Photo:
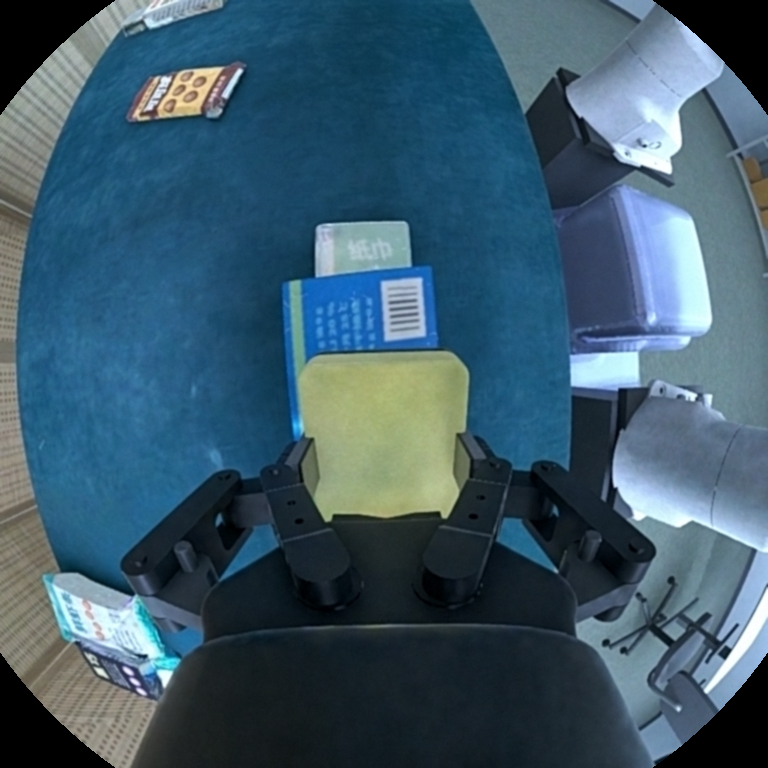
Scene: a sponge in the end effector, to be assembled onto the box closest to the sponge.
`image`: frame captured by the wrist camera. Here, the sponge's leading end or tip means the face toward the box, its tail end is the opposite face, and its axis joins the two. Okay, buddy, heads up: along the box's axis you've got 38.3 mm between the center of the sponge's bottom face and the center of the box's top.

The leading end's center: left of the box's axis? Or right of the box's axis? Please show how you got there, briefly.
Leading end at (385, 448), box at (370, 435)
Gap along the axis ≈ 38.3 mm
Pushed straight on, it lands at (379, 434)
Its miss has a component of 9.8 px right
Scale that way ≈ 1.51 px/mm
Offset = 9.8 / 1.51 = 6.5 mm
Answer: right
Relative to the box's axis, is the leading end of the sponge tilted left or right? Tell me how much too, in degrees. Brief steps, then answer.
Leading end at (385, 448)
20 mm back along its center line: (386, 469)
If it were straight, that would be at (389, 458)
The difference has a component of 3.3 px left
At about 2.04 px/mm, that's 3.3 / 2.04 = 1.6 mm
Its tail end leans asin(1.6 / 20) = 5° that way, so its leading end points right
Answer: right, 5°
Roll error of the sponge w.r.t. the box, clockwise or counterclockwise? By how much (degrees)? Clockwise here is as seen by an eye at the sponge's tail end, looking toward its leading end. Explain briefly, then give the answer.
Across its leading end, its midline runs from (319, 449) to (451, 445)
Matched to the box, that would run from (319, 451) to (451, 443)
So it's rolled about 2° clockwise
Answer: clockwise, 2°
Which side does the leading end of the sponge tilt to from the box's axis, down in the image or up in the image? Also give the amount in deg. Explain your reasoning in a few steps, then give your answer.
Leading end at (385, 448)
20 mm back along its center line: (386, 469)
If it were straight, that would be at (389, 458)
The difference has a component of 10.6 px down in the image
At about 1.94 px/mm, that's 10.6 / 1.94 = 5.5 mm
Its tail end leans asin(5.5 / 20) = 16° that way, so its leading end points up in the image
Answer: up, 16°
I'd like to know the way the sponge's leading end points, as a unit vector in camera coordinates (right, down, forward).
[-0.01, -0.32, 0.95]
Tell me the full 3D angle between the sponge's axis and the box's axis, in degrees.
16°
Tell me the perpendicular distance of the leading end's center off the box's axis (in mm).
6.5 mm
